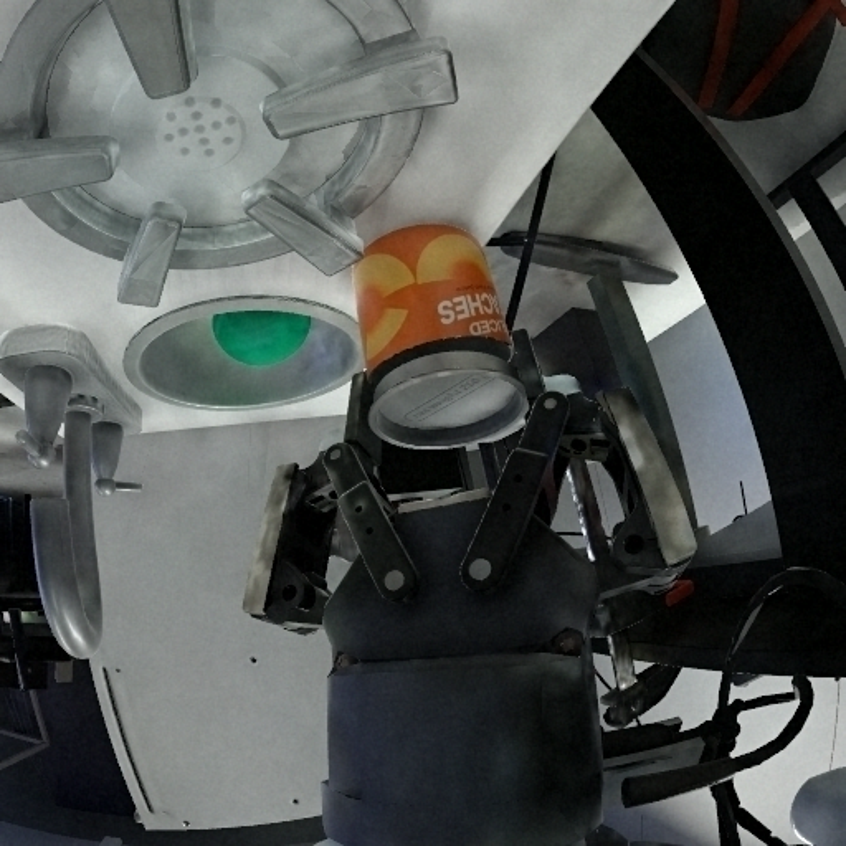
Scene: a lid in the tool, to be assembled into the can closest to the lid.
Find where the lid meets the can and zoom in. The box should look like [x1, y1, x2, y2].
[270, 200, 580, 510]
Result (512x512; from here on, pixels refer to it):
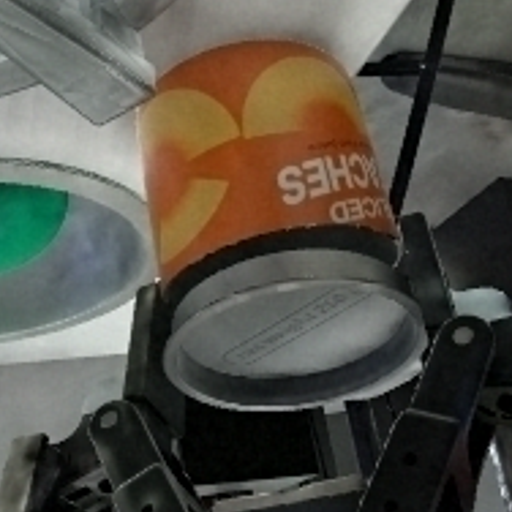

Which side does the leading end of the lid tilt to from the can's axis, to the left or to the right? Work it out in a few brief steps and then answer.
Leading end at (293, 322)
10 mm back along its center line: (298, 357)
If it were straight, that would be at (301, 360)
The difference has a component of 2.2 px to the left
At about 4.1 px/mm, that's 2.2 / 4.1 = 0.5 mm
Its back end leans asin(0.5 / 10) = 3° that way, so its leading end points to the right
Final answer: right

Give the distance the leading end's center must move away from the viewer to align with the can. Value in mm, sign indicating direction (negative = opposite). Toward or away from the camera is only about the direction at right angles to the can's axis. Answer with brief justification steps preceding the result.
Leading end at (293, 322), can at (283, 279)
Gap along the axis ≈ 13.8 mm
Pushed straight in, it lands at (282, 271)
Its miss has a component of 8.3 px toward the viewer
Scale that way ≈ 1.38 px/mm
Offset = 8.3 / 1.38 = 6.0 mm
Final answer: +6.0

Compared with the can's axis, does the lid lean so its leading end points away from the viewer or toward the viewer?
away

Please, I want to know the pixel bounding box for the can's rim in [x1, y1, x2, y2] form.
[167, 225, 397, 321]

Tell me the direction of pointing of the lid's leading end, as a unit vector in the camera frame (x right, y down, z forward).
[-0.11, -0.89, 0.45]
